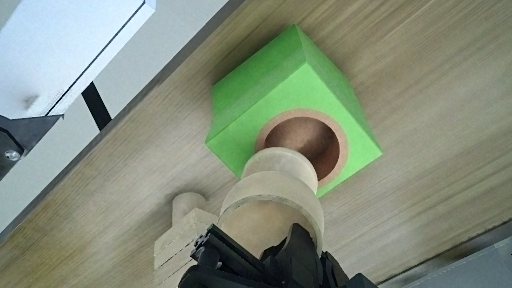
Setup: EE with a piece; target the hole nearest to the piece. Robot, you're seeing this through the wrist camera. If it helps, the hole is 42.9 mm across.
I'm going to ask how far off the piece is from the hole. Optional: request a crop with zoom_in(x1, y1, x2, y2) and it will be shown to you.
zoom_in(180, 80, 370, 270)
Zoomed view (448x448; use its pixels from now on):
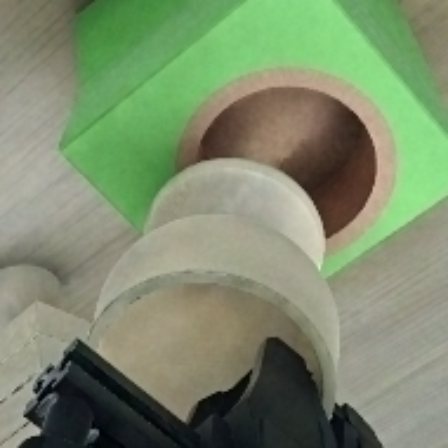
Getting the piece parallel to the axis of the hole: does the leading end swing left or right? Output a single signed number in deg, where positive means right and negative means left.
-5
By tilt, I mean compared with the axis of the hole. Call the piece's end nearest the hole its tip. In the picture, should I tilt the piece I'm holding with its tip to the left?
Yes
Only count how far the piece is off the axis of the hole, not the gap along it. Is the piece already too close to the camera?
No
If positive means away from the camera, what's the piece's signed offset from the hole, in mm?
+11.5 mm
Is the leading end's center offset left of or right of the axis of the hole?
left
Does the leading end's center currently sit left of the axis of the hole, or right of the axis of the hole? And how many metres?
0.0132 m left
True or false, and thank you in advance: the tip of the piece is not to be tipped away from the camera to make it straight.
True
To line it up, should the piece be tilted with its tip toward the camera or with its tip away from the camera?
Tilt it 3° with its tip toward the camera.
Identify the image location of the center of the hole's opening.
[285, 170]
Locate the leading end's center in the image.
[233, 240]
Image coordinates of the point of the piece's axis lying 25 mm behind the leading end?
[223, 294]
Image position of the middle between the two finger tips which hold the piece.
[288, 409]
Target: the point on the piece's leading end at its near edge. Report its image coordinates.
[228, 156]
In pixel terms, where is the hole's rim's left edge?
[195, 175]
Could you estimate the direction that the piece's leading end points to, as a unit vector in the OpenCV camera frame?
[0.13, -0.38, 0.92]
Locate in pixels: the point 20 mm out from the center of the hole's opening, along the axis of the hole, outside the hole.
[290, 211]
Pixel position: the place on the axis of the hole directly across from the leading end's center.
[288, 193]
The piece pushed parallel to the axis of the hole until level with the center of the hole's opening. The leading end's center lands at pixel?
[233, 215]
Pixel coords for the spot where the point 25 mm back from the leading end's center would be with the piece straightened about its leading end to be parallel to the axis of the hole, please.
[234, 300]
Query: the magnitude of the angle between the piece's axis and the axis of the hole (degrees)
6
